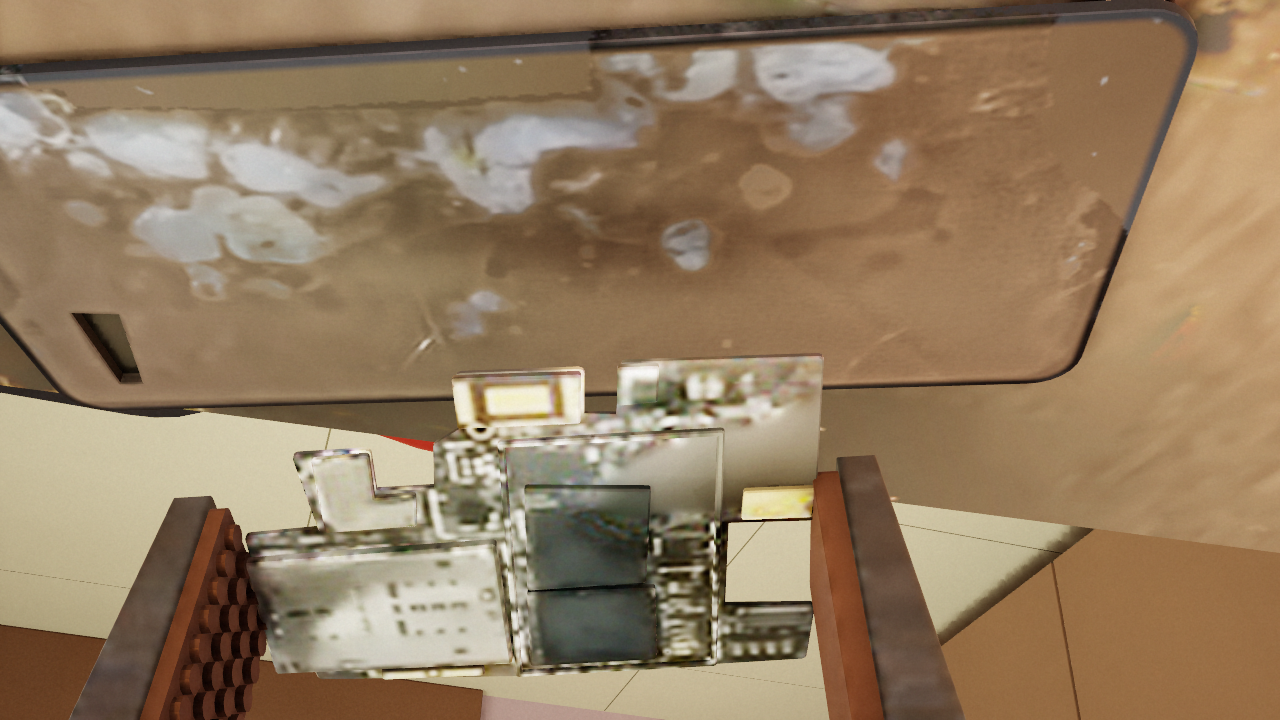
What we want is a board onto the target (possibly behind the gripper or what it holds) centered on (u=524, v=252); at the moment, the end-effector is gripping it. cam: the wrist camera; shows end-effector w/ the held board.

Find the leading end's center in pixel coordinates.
(530, 528)
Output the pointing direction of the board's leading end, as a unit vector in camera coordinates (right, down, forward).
[-0.01, -0.59, 0.81]
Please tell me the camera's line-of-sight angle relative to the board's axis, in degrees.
43°
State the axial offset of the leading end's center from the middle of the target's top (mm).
41 mm
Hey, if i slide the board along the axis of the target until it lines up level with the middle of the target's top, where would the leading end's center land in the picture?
(552, 257)
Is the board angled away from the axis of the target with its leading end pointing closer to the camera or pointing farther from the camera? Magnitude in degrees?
farther, 19°
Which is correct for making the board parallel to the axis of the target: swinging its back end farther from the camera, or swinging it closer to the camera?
farther
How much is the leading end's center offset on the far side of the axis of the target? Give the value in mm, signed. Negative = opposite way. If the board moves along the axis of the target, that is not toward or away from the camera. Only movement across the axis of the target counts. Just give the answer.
1
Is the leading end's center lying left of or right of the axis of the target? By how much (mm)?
right, 4 mm
